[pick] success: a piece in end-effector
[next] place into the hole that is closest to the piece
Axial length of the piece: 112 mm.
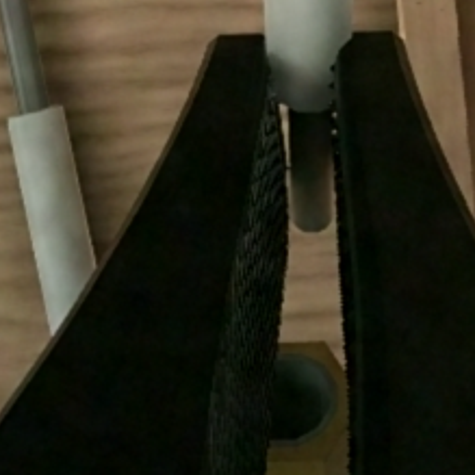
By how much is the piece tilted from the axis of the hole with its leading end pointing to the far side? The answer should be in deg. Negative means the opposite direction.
9.5
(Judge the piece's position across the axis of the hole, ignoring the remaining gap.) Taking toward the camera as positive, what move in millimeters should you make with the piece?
9.6 mm
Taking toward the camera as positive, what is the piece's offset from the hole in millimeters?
-9.6 mm
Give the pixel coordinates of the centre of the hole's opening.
(285, 398)
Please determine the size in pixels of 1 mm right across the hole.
9.0
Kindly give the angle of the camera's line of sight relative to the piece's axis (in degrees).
35.2 deg
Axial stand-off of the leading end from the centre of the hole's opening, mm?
17.7 mm
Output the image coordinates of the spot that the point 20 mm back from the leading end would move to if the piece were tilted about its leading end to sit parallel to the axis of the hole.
(306, 73)
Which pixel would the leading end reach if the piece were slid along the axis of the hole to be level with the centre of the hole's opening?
(317, 324)
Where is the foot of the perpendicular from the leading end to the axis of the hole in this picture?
(277, 288)
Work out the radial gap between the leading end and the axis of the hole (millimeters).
10.4 mm
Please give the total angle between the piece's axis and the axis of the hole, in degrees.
9.6 deg
